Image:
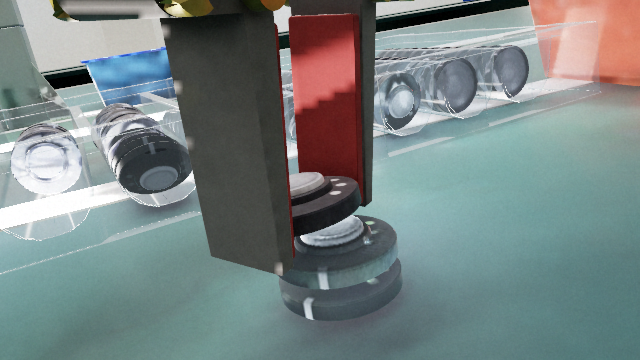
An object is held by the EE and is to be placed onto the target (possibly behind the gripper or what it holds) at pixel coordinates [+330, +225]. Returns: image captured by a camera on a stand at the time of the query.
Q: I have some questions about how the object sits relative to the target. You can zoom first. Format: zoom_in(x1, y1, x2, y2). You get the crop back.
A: zoom_in(190, 130, 370, 310)
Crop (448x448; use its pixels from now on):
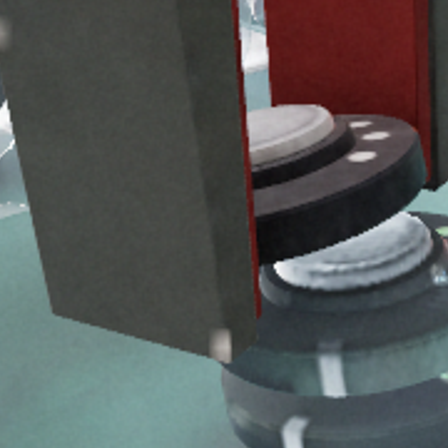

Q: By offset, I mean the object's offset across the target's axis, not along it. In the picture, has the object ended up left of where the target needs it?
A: Yes

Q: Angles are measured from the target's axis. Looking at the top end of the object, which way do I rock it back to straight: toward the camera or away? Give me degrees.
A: Toward the camera, 4°

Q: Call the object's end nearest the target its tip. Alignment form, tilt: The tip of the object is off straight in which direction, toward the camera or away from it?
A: The tip is off straight by 4° toward the camera.

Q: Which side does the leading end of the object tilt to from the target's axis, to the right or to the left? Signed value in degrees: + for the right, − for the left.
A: +4

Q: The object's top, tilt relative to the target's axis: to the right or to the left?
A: left

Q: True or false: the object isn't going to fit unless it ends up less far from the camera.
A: True

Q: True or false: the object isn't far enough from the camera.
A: False
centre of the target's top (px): (350, 237)
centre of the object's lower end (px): (273, 208)
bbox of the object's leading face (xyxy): [118, 152, 427, 276]
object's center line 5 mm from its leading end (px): (262, 167)
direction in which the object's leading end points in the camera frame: [0.22, 0.94, 0.25]
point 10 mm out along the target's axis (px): (338, 155)
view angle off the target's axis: 66°
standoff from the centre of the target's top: 4.2 mm
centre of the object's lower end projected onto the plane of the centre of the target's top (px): (278, 241)
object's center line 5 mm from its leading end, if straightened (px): (265, 167)
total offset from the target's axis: 8.6 mm
